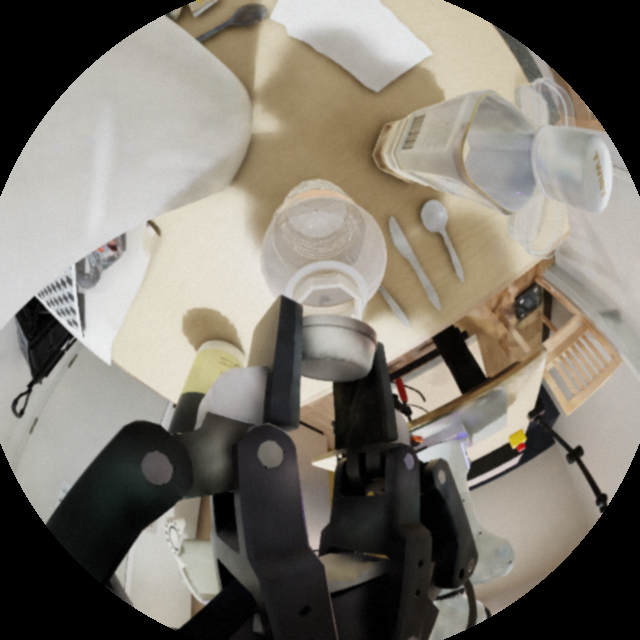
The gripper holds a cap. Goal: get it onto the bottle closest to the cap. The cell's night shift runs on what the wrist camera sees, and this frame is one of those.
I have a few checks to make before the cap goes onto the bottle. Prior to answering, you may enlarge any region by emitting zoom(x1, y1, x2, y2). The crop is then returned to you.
zoom(240, 220, 410, 390)
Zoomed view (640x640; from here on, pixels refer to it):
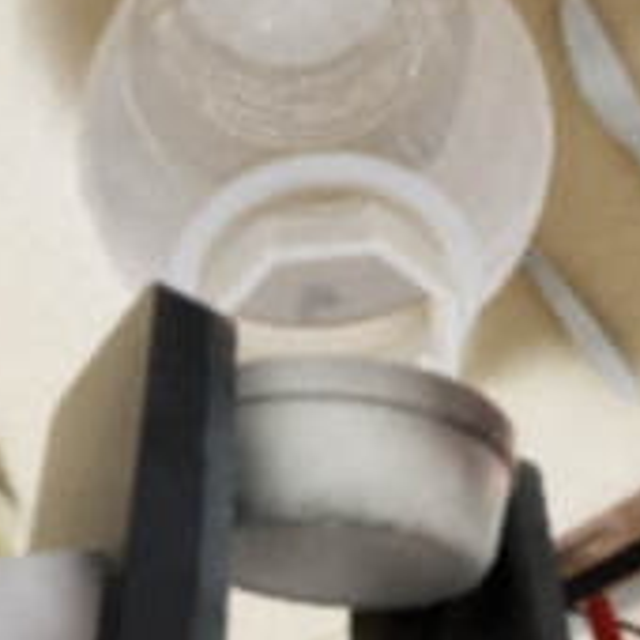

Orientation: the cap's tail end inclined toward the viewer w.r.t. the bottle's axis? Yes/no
no

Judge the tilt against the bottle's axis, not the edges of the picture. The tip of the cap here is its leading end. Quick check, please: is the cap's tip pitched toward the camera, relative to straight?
Yes

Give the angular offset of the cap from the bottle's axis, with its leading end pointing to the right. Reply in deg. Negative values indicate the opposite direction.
11

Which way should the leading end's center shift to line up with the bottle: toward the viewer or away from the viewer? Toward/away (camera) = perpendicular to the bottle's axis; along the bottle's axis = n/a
toward

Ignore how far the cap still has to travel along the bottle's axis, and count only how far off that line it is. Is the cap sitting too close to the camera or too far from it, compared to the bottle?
Too far

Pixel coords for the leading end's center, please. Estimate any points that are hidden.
(341, 442)

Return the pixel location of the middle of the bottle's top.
(334, 354)

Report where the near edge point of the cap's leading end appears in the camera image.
(314, 349)

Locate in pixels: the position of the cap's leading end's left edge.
(172, 431)

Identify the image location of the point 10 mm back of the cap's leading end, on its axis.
(329, 552)

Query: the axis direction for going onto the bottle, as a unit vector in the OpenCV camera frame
[-0.04, -0.61, 0.79]

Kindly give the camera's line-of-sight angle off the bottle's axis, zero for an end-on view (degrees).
36°

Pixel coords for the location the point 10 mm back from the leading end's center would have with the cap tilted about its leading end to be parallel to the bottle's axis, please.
(351, 528)

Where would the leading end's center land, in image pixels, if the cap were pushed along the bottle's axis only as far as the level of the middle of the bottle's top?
(335, 386)
